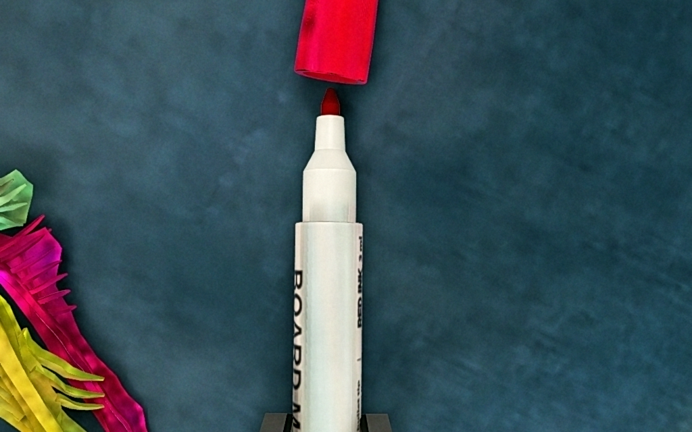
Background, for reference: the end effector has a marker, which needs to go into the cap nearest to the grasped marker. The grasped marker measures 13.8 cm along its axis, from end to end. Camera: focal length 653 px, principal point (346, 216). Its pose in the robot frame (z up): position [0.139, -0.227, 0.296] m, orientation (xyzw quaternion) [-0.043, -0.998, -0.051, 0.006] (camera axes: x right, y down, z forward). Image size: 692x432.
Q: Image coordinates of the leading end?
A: (330, 88)
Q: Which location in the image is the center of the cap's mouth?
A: (330, 77)
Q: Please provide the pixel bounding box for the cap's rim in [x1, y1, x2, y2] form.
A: [302, 72, 357, 83]
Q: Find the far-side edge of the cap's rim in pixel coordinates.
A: (329, 80)
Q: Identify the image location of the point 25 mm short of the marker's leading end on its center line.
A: (329, 193)
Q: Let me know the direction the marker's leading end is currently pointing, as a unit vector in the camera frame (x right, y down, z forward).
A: [0.01, -1.00, 0.07]
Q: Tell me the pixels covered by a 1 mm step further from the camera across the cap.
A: 0.5
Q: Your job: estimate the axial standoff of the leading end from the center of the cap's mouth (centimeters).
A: 0.2
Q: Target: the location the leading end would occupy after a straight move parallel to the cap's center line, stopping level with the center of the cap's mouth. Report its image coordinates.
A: (332, 79)
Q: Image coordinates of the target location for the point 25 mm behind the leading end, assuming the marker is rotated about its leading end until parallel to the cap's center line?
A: (314, 192)
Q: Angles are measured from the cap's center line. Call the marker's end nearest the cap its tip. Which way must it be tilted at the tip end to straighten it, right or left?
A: right
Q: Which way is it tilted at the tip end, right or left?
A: left
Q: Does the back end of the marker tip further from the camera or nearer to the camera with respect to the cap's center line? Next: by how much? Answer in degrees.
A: 10.3 deg nearer
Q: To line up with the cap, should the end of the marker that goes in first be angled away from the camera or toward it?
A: toward
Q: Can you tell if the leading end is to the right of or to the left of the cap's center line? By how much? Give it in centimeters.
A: 0.0 cm
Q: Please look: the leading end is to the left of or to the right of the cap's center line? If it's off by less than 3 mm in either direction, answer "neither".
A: neither
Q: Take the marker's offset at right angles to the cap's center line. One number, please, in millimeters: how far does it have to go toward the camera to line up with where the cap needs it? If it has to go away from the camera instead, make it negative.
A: +4 mm
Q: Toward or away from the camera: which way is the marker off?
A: Away from the camera
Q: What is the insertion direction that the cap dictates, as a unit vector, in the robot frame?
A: [-0.24, -0.97, 0.00]
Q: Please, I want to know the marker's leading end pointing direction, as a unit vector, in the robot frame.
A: [-0.10, -0.98, -0.17]
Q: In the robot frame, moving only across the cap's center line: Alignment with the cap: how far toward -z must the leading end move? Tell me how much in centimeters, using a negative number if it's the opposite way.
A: -0.4
